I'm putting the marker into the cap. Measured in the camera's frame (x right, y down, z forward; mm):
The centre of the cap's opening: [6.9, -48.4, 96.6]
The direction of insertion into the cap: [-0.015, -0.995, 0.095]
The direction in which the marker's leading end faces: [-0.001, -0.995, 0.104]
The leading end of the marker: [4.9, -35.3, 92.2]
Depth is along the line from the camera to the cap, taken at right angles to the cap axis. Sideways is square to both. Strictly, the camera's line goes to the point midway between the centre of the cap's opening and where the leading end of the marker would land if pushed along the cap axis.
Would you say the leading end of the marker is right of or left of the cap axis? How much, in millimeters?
left, 1.9 mm
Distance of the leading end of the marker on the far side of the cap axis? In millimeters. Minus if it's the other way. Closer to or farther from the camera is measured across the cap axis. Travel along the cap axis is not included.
-3.3
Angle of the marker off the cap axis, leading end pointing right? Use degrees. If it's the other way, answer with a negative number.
+1
